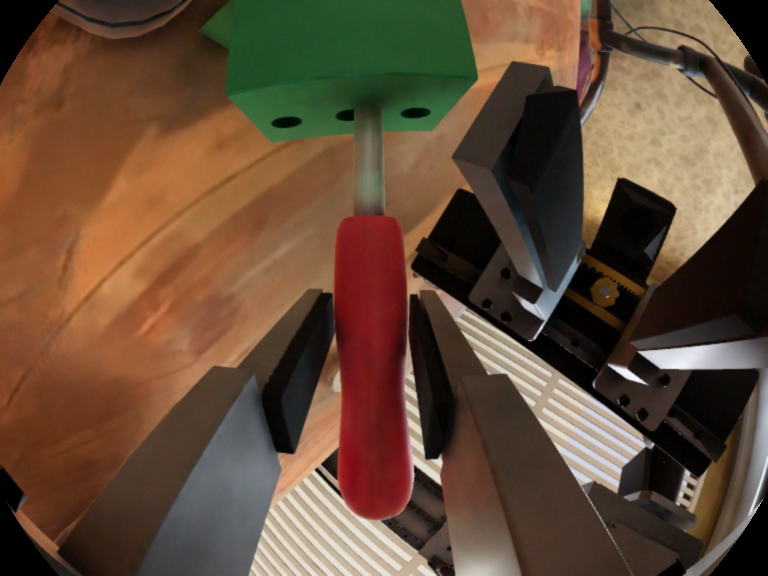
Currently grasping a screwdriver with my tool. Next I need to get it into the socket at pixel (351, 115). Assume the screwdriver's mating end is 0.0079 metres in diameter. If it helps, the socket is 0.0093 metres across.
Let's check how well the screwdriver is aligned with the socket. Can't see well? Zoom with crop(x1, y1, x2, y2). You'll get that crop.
crop(260, 50, 430, 220)
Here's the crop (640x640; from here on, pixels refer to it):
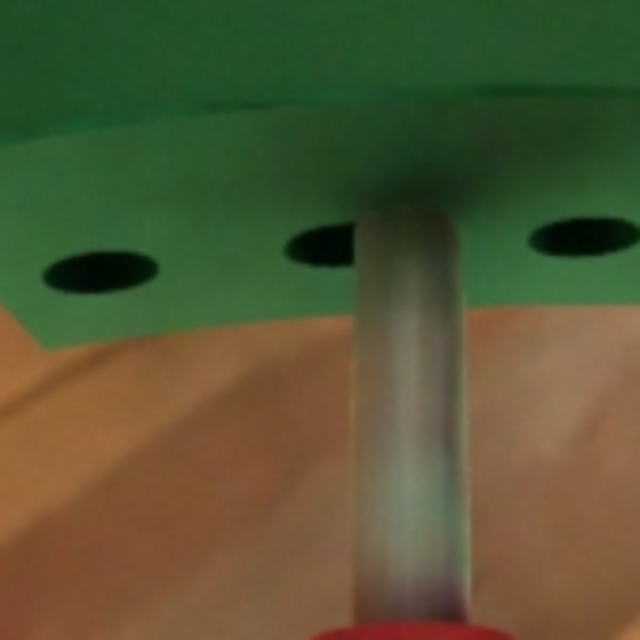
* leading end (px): (408, 229)
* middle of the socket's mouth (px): (343, 246)
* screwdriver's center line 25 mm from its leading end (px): (410, 553)
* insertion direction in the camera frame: [-0.08, -0.98, -0.20]
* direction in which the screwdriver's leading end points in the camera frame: [-0.02, -1.00, -0.03]
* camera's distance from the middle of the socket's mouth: 9.2 cm
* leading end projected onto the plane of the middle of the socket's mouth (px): (406, 206)
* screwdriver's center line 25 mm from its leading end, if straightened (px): (435, 564)
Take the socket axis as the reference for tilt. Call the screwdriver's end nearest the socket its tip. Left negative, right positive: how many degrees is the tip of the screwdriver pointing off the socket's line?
3.9°
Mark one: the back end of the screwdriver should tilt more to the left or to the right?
right
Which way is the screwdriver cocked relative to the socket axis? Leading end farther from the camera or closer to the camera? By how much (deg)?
farther, 10.1°
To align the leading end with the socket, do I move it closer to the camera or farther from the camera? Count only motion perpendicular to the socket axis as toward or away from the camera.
farther
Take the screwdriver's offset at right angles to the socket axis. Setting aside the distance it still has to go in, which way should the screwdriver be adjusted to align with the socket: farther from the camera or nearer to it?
Farther
